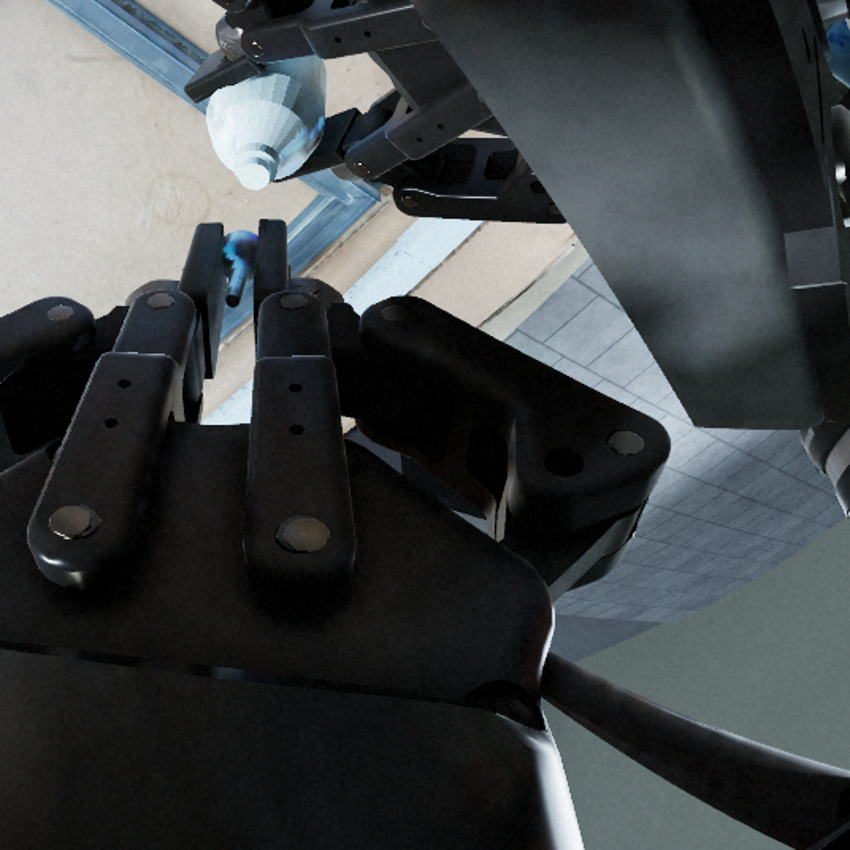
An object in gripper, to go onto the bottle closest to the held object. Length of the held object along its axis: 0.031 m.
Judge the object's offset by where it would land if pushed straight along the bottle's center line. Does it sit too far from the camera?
Yes.

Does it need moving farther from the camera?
No.

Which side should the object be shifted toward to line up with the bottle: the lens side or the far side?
the lens side

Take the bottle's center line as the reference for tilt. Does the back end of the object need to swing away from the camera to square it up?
Yes

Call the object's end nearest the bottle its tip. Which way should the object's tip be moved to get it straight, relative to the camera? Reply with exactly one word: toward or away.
toward
